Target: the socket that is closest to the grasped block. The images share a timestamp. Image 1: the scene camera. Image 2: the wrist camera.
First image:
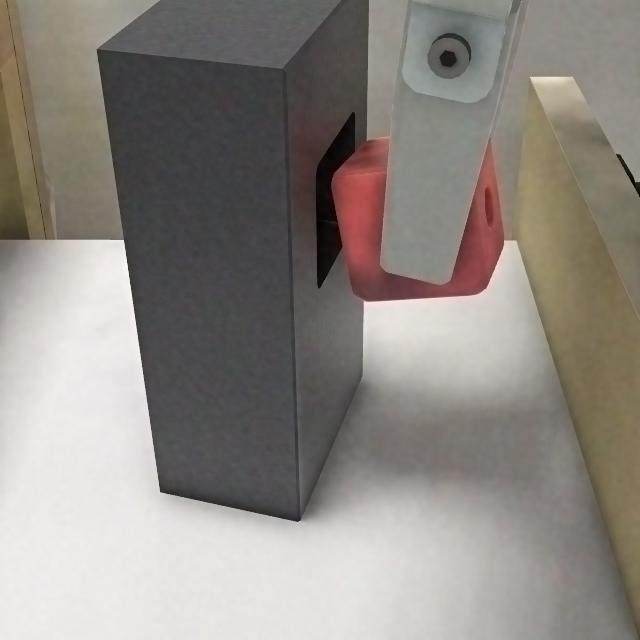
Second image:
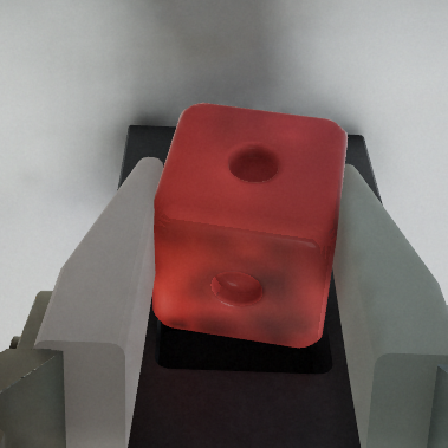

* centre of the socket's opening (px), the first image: (336, 199)
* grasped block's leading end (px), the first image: (357, 219)
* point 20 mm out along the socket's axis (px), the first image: (415, 210)
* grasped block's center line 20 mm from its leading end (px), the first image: (435, 212)
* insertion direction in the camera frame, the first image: [-0.96, -0.16, 0.24]
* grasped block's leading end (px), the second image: (247, 277)
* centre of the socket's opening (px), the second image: (242, 312)
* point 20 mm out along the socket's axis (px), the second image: (248, 231)
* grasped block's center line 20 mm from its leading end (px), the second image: (250, 211)
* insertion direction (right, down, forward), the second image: [-0.05, 0.89, 0.46]
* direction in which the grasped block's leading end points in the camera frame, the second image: [-0.02, 0.75, 0.66]
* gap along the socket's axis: 6 mm
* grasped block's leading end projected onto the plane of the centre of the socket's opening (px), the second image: (245, 299)
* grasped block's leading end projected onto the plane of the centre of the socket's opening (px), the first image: (335, 216)
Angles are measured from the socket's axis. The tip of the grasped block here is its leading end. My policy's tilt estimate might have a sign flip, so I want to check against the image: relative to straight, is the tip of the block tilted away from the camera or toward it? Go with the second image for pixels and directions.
The tip is tilted away from the camera.
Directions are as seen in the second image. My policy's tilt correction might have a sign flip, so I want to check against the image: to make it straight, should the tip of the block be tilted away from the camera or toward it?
The tip should be tilted toward the camera.
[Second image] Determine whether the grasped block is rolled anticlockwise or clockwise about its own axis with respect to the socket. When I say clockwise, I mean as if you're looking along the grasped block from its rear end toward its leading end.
clockwise
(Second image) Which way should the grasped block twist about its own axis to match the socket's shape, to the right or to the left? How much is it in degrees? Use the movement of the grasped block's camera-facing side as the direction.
10° right
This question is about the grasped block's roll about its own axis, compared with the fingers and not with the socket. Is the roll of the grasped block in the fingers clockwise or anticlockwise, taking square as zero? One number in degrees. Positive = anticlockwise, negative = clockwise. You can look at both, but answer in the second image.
-8
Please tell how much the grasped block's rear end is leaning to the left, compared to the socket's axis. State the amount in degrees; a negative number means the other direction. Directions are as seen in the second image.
1
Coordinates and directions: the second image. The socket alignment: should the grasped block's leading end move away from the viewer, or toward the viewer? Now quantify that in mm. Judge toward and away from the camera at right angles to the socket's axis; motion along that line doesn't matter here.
5 mm toward
